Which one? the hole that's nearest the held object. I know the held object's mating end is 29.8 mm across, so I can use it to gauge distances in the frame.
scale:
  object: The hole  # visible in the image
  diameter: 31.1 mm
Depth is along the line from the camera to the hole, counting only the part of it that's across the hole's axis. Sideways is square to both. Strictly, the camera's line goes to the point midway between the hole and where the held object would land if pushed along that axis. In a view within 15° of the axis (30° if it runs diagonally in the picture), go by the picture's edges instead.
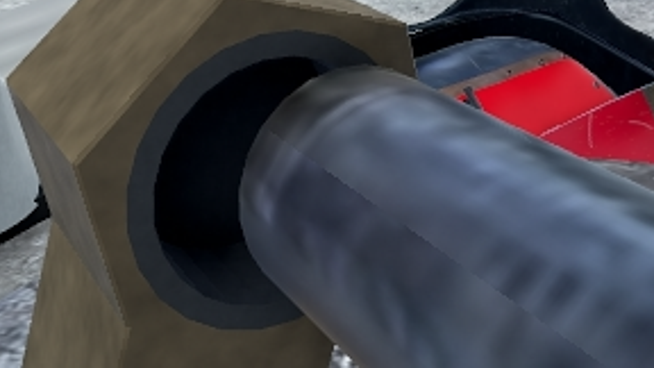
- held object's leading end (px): (350, 182)
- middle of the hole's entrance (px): (278, 182)
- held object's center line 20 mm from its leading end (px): (433, 239)
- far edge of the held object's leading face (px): (426, 243)
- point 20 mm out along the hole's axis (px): (356, 247)
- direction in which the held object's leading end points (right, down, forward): [-0.51, -0.14, 0.85]
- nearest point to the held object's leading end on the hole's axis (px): (282, 185)
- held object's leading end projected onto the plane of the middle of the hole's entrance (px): (346, 179)
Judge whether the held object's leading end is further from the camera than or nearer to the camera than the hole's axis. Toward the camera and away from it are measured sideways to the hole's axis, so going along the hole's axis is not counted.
further
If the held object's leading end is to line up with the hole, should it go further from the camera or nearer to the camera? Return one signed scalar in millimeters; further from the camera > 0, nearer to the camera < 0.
-8
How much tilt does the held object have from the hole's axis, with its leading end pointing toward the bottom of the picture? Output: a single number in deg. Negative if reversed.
+1
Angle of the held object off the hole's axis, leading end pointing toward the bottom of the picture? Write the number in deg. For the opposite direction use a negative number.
+1
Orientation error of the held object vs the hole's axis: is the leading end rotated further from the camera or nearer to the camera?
further
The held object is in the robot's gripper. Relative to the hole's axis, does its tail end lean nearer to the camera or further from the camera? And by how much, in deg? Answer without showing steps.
2° nearer
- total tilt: 3°
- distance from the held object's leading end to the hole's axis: 9 mm
